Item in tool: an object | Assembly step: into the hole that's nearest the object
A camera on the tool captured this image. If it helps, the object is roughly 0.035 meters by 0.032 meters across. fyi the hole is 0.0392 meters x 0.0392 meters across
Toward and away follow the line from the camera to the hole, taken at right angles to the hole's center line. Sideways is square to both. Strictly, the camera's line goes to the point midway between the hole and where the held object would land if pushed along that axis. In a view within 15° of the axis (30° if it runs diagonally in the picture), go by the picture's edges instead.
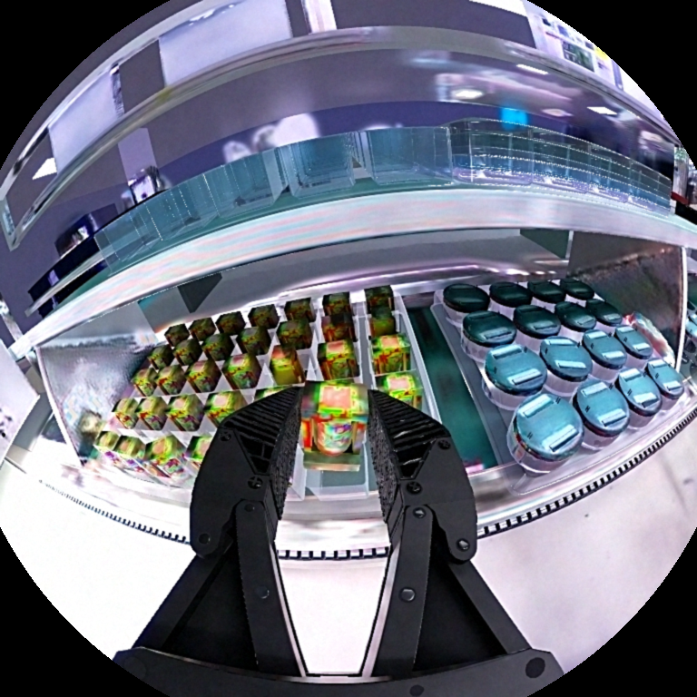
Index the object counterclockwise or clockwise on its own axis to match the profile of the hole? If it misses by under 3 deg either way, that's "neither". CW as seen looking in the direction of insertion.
neither
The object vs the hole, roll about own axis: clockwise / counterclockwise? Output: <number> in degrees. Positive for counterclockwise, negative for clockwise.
0
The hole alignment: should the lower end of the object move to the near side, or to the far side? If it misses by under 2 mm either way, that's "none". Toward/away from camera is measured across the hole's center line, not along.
none
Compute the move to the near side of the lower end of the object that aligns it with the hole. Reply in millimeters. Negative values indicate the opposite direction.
0
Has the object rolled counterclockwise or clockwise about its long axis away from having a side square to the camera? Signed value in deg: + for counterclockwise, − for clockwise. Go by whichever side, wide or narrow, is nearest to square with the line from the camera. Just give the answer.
1
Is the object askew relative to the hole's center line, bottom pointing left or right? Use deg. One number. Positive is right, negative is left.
-13
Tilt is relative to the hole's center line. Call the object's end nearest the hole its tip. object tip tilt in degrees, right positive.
-13
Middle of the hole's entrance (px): (335, 459)
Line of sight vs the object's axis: 30 deg
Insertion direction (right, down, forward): [0.16, 0.77, 0.62]
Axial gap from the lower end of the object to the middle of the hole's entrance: 13 mm
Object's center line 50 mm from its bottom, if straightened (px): (310, 399)
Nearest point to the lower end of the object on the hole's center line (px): (330, 450)
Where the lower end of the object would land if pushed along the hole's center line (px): (335, 458)
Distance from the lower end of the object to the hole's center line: 1 mm
